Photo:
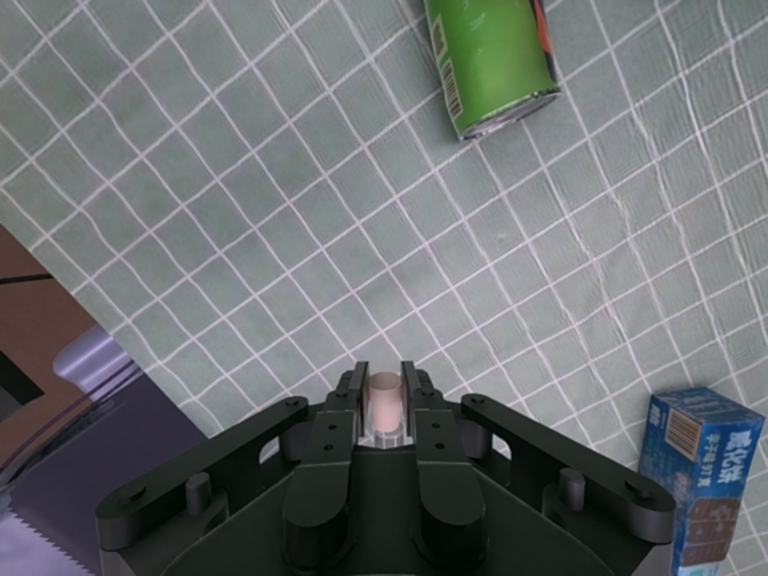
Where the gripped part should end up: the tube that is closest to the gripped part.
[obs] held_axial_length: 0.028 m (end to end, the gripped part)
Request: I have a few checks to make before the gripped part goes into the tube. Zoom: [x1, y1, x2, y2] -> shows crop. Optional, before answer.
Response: [370, 360, 470, 460]
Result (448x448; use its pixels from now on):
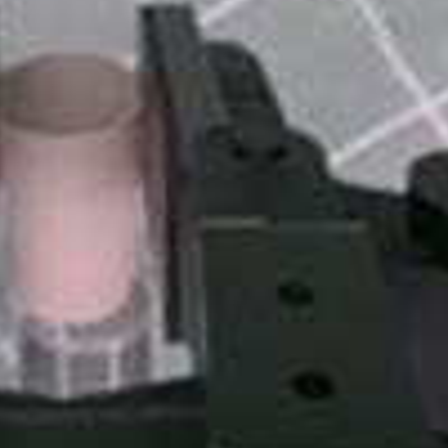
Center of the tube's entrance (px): (86, 286)
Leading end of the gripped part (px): (71, 282)
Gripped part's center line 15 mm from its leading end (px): (69, 181)
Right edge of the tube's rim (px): (152, 284)
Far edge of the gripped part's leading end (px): (71, 240)
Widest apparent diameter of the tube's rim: 133 px
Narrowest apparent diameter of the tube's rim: 98 px
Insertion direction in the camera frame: [0.02, 0.96, 0.26]
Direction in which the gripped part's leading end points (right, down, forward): [0.02, 0.97, 0.25]
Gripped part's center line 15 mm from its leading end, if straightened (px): (69, 182)
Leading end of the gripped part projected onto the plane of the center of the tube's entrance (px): (72, 288)

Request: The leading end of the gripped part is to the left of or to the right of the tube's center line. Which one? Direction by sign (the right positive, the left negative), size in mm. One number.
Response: -1.8

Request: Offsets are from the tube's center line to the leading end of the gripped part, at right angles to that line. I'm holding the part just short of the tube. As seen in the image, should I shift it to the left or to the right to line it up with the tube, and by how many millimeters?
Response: To the right, 1.8 mm

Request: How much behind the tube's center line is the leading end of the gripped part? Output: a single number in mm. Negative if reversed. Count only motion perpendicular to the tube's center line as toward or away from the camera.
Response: -0.2
